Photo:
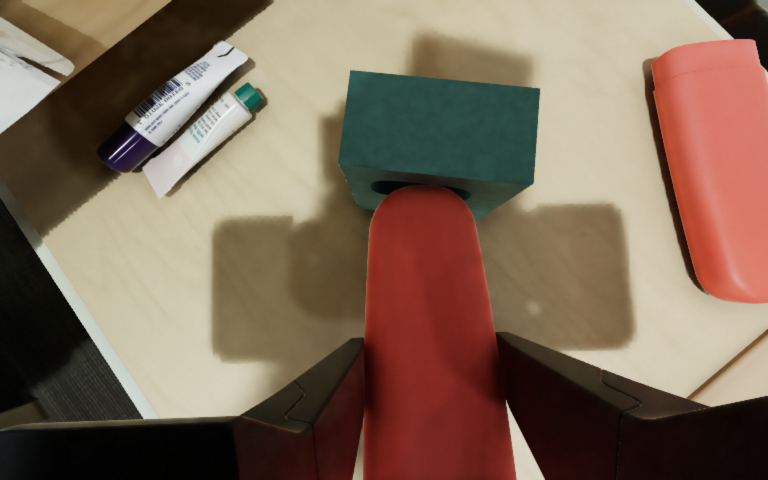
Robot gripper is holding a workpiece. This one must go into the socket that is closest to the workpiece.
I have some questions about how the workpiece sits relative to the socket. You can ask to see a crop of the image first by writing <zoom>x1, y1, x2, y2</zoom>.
<zoom>150, 30, 600, 480</zoom>
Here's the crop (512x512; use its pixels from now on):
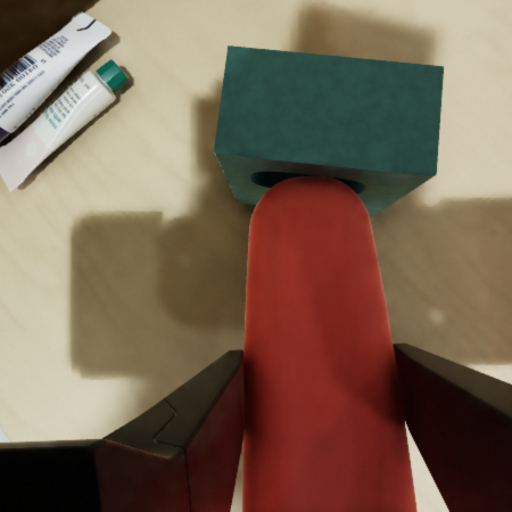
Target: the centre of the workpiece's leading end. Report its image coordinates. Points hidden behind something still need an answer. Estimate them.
(305, 181)
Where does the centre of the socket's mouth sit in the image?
(306, 184)
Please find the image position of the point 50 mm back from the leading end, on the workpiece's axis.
(317, 356)
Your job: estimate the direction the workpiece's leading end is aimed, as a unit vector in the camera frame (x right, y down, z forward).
[-0.04, -0.97, 0.23]
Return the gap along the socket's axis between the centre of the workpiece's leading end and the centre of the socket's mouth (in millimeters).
1 mm
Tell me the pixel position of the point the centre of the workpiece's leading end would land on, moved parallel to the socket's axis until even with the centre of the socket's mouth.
(306, 177)
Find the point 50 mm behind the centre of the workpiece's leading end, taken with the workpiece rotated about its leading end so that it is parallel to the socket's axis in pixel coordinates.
(287, 352)
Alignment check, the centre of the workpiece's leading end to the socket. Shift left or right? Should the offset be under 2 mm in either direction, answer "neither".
neither
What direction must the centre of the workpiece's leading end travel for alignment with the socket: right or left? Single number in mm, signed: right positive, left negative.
0
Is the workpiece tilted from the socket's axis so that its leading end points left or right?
Left
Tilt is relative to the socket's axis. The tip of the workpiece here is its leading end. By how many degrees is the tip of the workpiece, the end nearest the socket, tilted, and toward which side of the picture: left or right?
9° to the left
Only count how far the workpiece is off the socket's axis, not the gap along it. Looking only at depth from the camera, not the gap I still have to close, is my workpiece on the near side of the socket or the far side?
It's on the near side.
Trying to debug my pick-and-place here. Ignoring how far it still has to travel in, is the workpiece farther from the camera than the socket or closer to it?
Closer
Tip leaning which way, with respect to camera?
Away from the camera.
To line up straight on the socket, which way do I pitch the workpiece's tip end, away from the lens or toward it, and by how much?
Toward the lens, 7°
